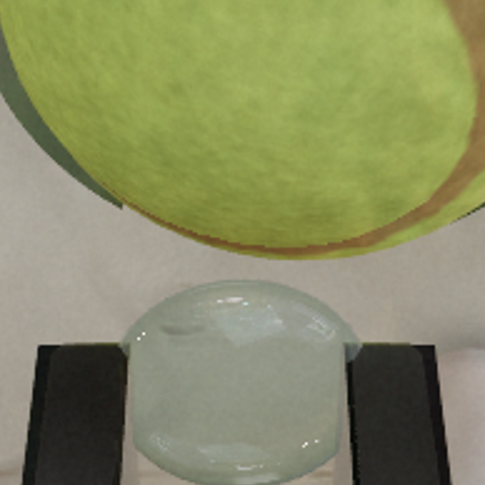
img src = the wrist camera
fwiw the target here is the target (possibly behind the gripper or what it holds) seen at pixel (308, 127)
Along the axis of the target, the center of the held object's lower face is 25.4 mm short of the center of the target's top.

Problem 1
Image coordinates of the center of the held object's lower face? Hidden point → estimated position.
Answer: [240, 360]
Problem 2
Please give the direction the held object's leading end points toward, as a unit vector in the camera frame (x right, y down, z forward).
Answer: [-0.02, -0.56, 0.83]
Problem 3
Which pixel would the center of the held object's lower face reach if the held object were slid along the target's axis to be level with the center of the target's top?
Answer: [243, 174]
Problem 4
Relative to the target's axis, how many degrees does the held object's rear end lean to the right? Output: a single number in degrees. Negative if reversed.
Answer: 0.7
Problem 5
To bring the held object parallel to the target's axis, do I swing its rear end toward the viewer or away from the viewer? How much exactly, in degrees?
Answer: Toward, 1.5°
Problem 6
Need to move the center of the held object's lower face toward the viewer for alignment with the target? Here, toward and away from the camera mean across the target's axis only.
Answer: Yes
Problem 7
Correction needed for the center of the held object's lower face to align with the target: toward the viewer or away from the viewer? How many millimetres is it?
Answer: Toward, 5.2 mm
